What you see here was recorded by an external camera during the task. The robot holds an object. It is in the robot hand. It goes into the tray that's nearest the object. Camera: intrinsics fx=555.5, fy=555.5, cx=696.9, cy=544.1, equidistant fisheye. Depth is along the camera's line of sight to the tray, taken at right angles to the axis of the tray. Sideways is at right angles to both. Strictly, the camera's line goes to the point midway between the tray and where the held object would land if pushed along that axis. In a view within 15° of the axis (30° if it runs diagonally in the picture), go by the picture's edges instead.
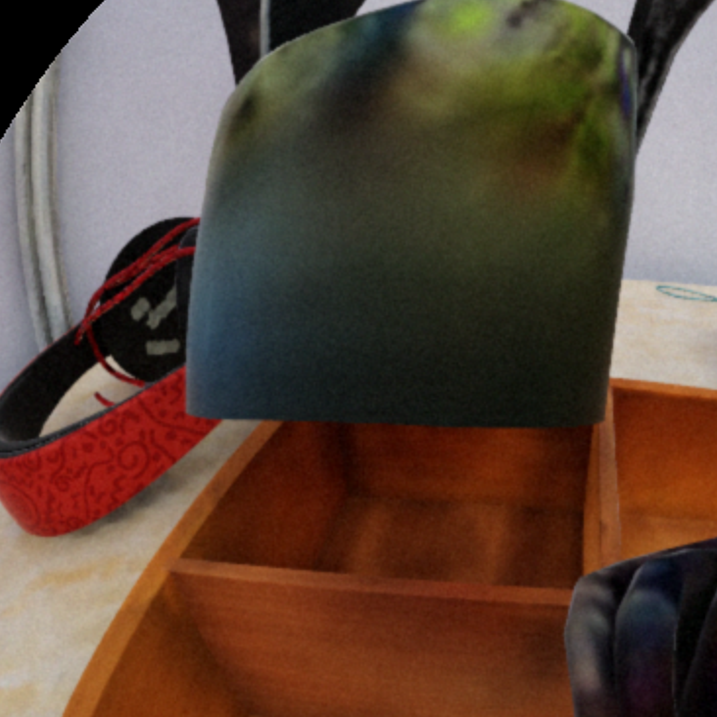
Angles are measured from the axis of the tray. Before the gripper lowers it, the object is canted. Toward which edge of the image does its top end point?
Right

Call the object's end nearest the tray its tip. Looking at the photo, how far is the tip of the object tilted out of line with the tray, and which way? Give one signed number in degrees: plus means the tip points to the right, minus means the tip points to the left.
-5.8°

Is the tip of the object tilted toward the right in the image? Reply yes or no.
no

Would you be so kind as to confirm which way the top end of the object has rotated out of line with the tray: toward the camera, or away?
Away

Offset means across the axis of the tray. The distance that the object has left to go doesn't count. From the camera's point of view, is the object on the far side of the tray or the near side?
The near side

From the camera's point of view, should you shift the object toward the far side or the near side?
The far side

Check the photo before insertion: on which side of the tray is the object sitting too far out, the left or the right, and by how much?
The left, 2.2 mm
